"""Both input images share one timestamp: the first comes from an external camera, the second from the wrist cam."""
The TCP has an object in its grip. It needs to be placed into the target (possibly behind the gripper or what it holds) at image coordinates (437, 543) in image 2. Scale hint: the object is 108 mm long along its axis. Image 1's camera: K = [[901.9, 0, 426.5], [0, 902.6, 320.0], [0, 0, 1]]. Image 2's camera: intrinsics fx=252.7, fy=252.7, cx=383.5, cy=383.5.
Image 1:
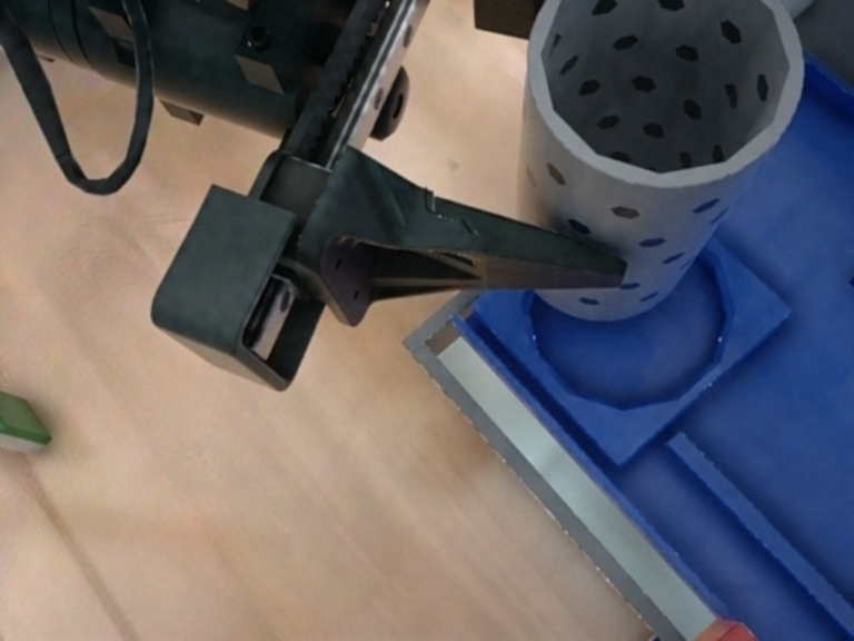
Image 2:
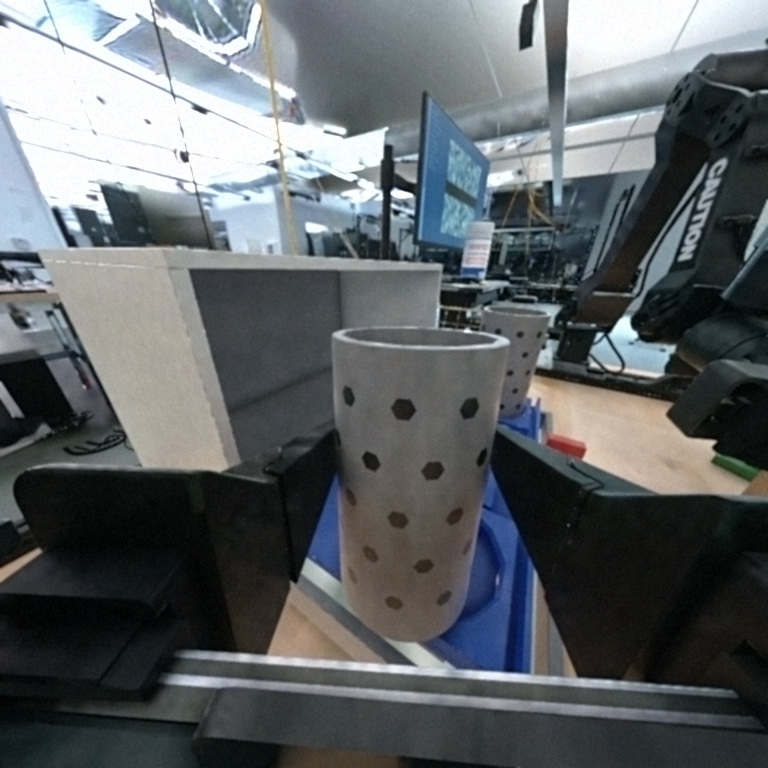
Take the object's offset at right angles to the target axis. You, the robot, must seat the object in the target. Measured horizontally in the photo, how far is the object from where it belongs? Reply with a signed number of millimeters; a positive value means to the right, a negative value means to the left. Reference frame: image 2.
-15.0 mm

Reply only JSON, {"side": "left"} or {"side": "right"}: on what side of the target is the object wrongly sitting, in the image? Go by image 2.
{"side": "left"}

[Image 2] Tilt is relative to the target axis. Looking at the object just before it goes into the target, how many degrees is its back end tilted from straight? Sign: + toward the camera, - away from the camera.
-7°

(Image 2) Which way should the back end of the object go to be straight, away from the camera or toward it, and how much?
Toward the camera, 7 degrees.

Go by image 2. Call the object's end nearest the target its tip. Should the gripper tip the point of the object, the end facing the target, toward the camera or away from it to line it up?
Away from it

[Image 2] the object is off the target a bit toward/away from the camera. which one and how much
toward, 19.1 mm

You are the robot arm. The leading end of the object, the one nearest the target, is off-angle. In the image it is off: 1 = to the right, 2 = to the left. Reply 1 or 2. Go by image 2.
1

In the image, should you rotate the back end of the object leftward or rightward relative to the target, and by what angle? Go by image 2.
Rightward, 2°
